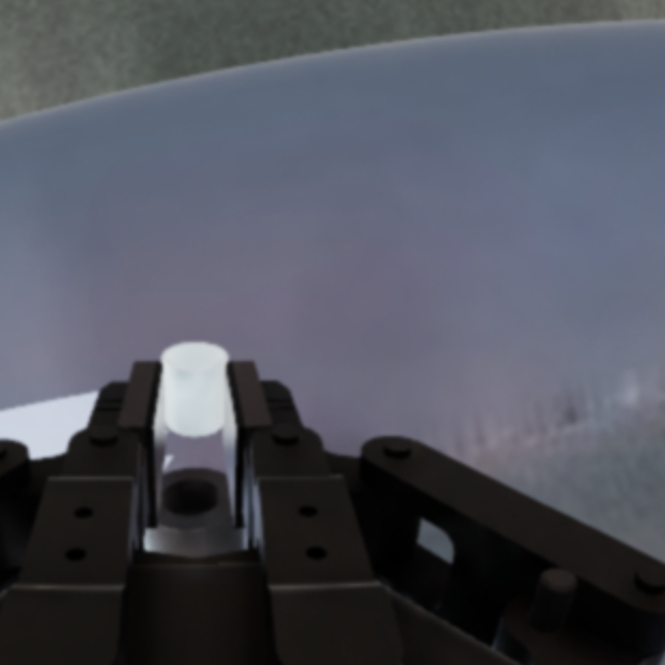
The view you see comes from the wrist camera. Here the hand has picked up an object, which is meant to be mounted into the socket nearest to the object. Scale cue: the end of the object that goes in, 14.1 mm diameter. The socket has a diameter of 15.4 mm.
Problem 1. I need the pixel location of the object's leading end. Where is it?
(195, 423)

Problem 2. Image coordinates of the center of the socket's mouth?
(190, 496)

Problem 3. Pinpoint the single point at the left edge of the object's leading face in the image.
(165, 423)

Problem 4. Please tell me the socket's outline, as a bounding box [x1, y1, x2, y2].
[160, 479, 220, 515]

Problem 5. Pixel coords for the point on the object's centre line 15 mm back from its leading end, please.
(194, 365)

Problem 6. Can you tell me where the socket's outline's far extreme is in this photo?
(189, 479)

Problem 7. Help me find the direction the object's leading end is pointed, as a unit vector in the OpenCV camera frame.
[0.00, 0.93, 0.37]

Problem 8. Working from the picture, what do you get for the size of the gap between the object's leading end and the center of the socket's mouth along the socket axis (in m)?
0.0242 m

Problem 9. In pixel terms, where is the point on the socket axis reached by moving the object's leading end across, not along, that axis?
(182, 416)

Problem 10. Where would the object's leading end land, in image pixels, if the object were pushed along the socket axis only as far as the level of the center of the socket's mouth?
(202, 504)

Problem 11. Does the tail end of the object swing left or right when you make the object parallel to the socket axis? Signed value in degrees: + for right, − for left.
-3.7

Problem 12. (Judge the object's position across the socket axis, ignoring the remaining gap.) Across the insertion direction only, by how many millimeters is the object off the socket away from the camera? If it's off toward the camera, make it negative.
-3.7 mm

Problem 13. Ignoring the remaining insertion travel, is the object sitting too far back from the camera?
No.

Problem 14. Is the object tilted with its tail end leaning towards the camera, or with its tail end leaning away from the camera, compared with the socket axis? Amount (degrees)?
away, 0.7°

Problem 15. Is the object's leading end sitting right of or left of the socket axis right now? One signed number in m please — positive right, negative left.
0.0027

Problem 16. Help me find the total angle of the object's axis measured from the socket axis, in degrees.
3.8°

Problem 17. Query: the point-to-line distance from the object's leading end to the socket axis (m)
0.0046 m
